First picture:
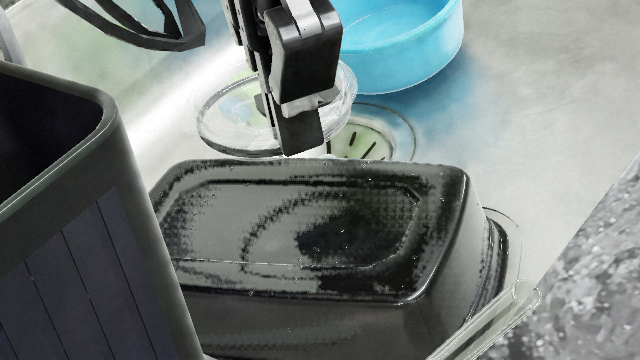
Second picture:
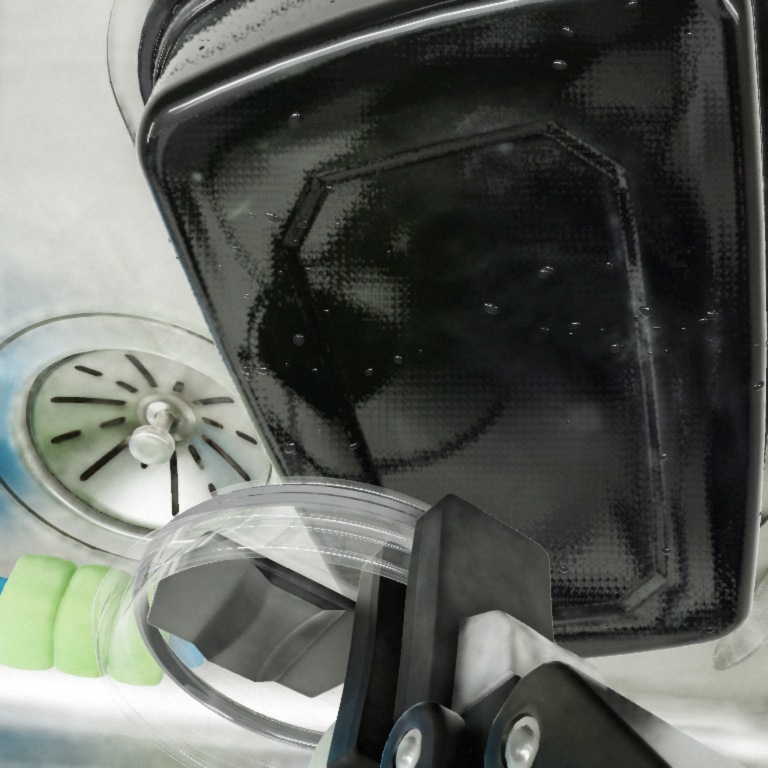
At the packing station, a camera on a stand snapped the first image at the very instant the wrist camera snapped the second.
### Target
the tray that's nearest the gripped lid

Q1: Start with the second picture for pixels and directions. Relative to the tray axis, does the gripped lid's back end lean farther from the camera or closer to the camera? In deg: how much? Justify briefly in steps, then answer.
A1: If it were straight, the gripped lid would be seen about 55° from end-on
It's seen about 54° from end-on
Its back end leans 55 - 54 = 1° closer to the camera, so its leading end points farther from the camera
=> closer, 1°
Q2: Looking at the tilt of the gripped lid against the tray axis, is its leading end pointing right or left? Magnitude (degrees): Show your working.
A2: Leading end at (336, 620)
10 mm back along its center line: (327, 663)
If it were straight, that would be at (330, 664)
The difference has a component of 3.4 px left
At about 5.12 px/mm, that's 3.4 / 5.12 = 0.7 mm
Its back end leans asin(0.7 / 10) = 4° that way, so its leading end points right
=> right, 4°
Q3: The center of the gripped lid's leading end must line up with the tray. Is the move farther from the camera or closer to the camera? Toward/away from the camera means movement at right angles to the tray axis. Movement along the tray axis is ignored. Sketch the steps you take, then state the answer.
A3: The second picture: leading end at (336, 620), tray at (504, 438)
The first picture: leading end at (275, 118), tray at (282, 220)
Let g be the gap along the axis, d the offset away from the second picture's camera, and s the offset to the right in the second picture
s ≈ -34.4 mm
In the second picture it looks 34.8 mm out along the axis: 0.66 g + 0.74 d + 0.11 s = 34.8
In the first picture it looks 11.5 mm across the axis (right is positive): -0.7 d - 0.71 s = 11.5
Solving: g = 37.8 mm, d = 18.5 mm
=> closer
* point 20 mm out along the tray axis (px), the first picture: (273, 190)
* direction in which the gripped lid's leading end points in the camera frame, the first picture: [0.15, 0.82, 0.56]
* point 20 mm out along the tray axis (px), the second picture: (509, 502)
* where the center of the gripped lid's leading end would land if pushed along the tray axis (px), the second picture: (355, 489)
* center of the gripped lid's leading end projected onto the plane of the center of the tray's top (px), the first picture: (291, 174)
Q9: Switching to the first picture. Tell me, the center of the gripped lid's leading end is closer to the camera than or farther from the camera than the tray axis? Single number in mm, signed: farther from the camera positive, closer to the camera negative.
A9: 37.5
